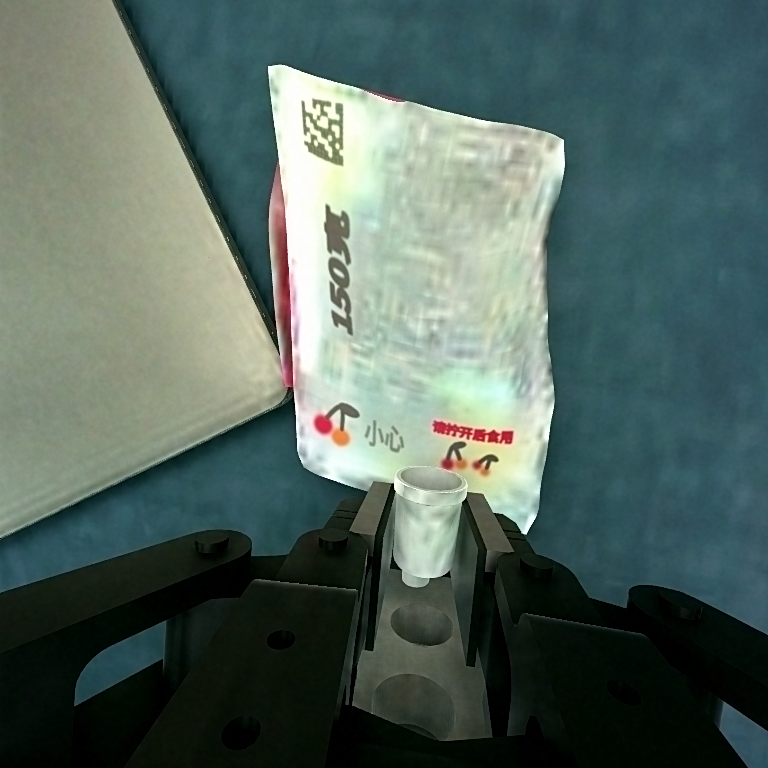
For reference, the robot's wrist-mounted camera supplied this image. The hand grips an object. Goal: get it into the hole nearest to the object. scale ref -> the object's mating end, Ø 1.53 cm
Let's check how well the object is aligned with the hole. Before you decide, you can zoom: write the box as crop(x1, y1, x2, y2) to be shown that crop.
crop(290, 380, 670, 760)
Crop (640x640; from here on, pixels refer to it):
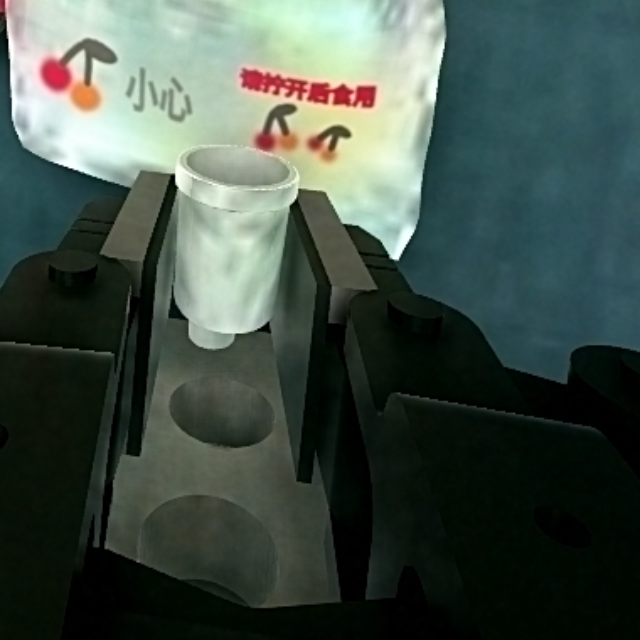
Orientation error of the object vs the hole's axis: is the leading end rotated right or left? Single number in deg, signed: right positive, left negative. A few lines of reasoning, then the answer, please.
Leading end at [223, 308]
20 mm back along its center line: [236, 177]
If it were straight, that would be at [233, 172]
The difference has a component of 3.0 px right
At about 7.07 px/mm, that's 3.0 / 7.07 = 0.4 mm
Its rear end leans asin(0.4 / 20) = 1° that way, so its leading end points left
Final answer: -1
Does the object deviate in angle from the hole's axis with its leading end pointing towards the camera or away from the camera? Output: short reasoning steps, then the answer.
Leading end at [223, 308]
20 mm back along its center line: [236, 177]
If it were straight, that would be at [233, 172]
The difference has a component of 3.4 px towards the camera
At about 2.03 px/mm, that's 3.4 / 2.03 = 1.7 mm
Its rear end leans asin(1.7 / 20) = 5° that way, so its leading end points away from the camera
Final answer: Away
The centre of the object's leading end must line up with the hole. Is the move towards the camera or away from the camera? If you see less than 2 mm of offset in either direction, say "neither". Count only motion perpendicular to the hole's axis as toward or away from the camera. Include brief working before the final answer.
Leading end at [223, 308], hole at [207, 550]
Gap along the axis ≈ 28.7 mm
Pushed straight in, it lands at [208, 498]
Its miss has a component of 51.6 px away from the camera
Scale that way ≈ 5.77 px/mm
Offset = 51.6 / 5.77 = 8.9 mm
Final answer: Towards
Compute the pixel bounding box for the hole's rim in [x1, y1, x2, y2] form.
[137, 494, 279, 618]
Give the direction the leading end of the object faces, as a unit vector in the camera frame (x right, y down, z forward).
[-0.08, 0.99, 0.13]
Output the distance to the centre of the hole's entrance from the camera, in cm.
11.5 cm
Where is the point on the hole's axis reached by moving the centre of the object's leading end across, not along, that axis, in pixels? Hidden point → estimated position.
[224, 341]
